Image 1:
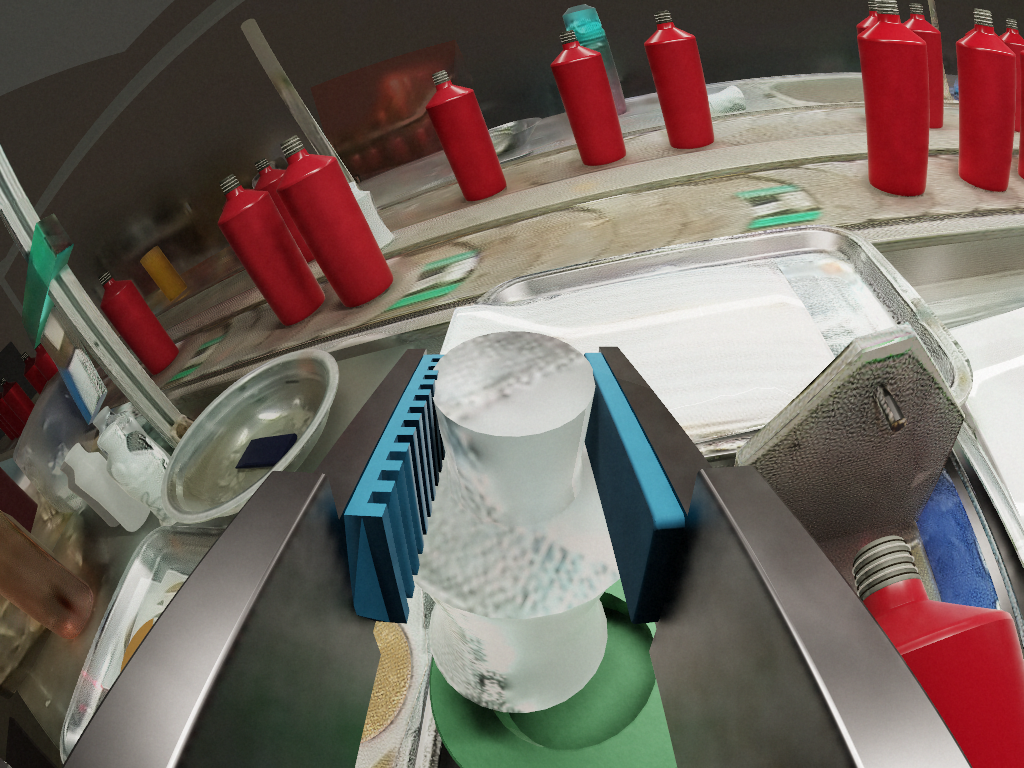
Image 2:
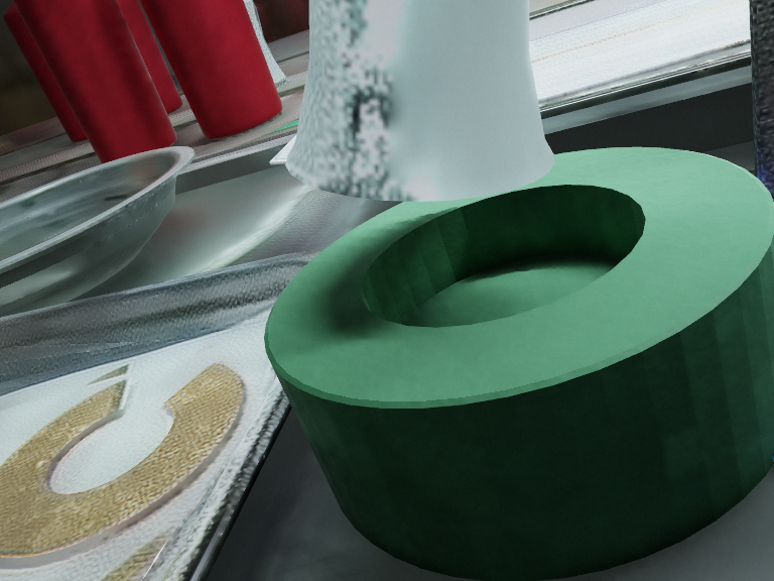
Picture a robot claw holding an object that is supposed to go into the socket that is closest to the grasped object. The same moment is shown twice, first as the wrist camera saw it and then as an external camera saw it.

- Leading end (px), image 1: [518, 628]
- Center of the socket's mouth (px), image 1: [567, 665]
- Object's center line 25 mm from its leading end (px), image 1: [517, 599]
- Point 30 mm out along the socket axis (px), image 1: [546, 644]
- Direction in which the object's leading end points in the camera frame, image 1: [0.02, 0.77, 0.64]
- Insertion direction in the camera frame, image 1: [0.32, 0.72, 0.61]
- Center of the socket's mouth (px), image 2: [495, 247]
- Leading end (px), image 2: [419, 155]
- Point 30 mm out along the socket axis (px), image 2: [458, 122]
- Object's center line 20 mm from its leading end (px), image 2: [418, 66]
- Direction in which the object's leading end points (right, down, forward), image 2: [0.02, 0.89, 0.46]
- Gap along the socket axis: 23.1 mm
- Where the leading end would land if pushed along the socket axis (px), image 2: [448, 243]
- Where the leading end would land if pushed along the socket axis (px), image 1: [536, 646]
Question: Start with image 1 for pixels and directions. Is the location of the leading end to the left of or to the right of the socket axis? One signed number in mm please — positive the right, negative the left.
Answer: -11.7
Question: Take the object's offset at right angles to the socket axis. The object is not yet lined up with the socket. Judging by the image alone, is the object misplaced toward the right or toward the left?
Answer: Toward the left
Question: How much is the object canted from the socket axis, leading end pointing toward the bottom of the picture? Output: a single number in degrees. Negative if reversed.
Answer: 1
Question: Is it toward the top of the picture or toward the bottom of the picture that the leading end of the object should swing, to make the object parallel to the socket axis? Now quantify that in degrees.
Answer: 1° up
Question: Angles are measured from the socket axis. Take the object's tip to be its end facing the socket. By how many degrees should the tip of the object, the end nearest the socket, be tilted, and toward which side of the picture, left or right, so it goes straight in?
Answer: 18° to the right
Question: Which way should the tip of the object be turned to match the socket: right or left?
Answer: Right
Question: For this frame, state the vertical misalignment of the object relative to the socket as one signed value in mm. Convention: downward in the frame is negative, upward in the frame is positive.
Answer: +9.5 mm
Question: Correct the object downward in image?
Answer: Yes
